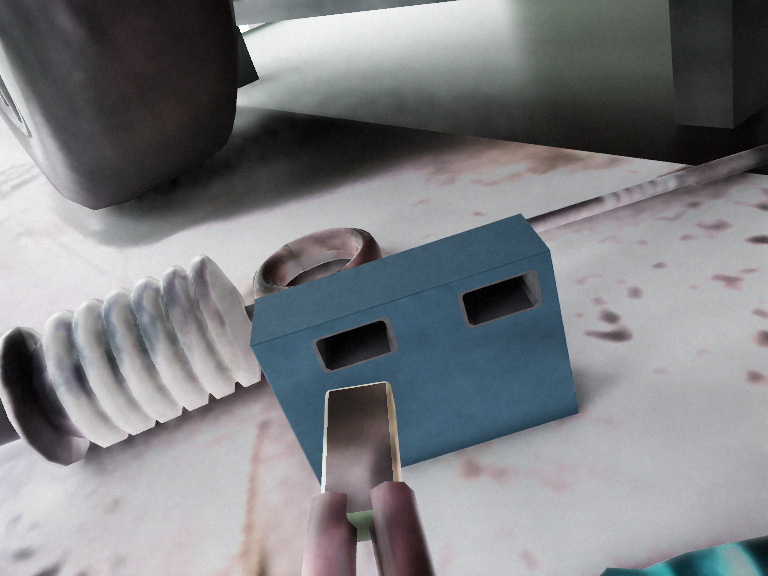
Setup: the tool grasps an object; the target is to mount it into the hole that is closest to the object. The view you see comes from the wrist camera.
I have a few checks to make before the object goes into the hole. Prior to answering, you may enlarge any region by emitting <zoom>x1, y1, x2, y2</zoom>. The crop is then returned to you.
<zoom>190, 196, 570, 576</zoom>
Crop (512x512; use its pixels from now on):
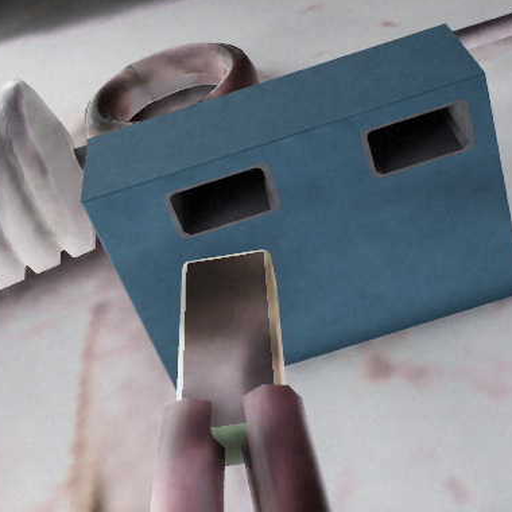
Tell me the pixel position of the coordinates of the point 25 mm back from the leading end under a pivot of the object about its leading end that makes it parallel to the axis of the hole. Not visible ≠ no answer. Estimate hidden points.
(235, 340)
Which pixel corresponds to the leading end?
(226, 269)
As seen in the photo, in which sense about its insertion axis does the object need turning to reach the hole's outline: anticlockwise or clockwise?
anticlockwise
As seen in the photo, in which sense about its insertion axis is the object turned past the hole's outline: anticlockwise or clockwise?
clockwise
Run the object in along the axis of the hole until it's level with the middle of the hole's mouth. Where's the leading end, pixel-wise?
(217, 206)
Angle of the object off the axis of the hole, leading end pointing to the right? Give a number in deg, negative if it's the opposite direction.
-0.1
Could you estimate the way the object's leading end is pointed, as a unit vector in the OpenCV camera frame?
[-0.13, -0.52, 0.84]
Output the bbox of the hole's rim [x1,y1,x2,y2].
[167, 165, 276, 236]
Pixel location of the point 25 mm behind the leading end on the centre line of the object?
(236, 343)
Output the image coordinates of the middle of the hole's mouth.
(222, 202)
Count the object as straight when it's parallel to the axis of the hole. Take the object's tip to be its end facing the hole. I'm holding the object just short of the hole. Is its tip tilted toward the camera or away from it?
Toward the camera.
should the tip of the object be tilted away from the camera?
yes
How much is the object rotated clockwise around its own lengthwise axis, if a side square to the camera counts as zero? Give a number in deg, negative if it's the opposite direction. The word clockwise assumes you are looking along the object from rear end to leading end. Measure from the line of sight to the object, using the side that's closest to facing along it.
-4.8
